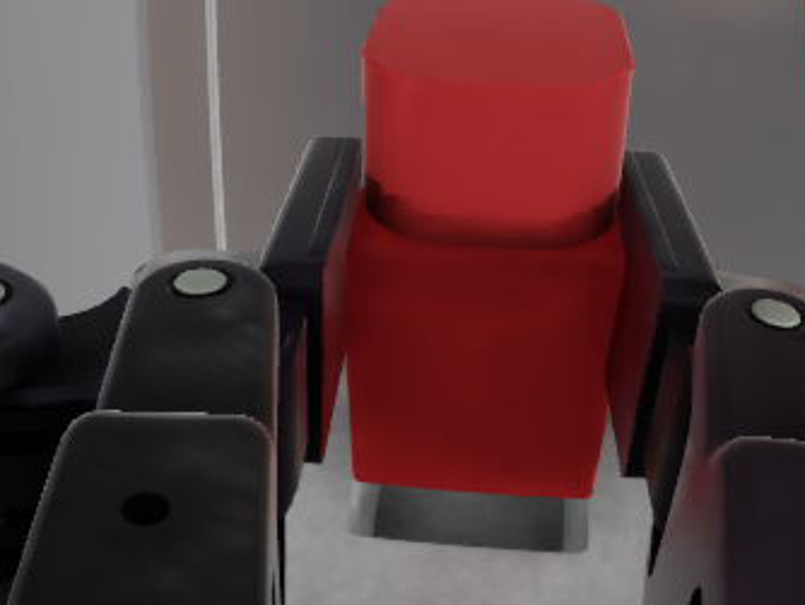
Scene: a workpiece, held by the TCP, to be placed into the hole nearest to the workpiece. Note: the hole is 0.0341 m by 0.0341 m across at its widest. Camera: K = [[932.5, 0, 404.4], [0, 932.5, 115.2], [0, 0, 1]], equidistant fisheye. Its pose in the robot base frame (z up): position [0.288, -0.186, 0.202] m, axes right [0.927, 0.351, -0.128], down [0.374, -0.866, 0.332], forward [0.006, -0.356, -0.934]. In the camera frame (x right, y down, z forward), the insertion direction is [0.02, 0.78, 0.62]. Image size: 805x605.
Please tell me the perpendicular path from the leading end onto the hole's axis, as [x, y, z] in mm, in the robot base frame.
[-0.2, -0.2, 0.5]
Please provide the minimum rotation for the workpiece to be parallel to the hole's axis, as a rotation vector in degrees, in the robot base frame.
[12, 4, -1]
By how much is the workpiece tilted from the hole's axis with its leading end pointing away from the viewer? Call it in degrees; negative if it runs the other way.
-13
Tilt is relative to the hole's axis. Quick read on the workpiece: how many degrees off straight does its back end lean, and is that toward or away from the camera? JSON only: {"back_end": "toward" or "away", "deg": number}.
{"back_end": "away", "deg": 13}
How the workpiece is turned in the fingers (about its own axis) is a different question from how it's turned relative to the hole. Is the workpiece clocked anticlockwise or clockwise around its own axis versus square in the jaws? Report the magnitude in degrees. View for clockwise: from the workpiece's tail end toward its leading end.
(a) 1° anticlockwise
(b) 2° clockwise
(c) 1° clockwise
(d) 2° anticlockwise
b
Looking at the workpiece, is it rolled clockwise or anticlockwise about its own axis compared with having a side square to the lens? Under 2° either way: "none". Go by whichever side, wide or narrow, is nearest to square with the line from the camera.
none
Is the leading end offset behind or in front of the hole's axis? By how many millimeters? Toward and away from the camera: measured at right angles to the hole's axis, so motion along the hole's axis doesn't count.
behind, 0.5 mm
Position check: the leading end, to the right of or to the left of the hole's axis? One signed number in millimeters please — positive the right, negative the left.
0.3
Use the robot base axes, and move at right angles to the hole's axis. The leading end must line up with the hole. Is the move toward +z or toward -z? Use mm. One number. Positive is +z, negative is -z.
0.5
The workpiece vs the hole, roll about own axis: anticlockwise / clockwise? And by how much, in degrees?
0°
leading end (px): [479, 411]
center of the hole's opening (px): [475, 444]
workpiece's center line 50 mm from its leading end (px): [497, 88]
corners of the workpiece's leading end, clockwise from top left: [385, 334], [587, 347], [593, 501], [350, 482]
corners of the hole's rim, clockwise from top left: [378, 346], [589, 361], [588, 553], [343, 534]
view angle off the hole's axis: 31°
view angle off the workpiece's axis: 46°
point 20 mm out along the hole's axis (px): [481, 367]
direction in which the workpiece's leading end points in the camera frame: [0.00, 0.90, 0.44]
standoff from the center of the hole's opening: 8.5 mm
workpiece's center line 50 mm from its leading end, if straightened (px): [497, 143]
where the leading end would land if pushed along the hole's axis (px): [477, 442]
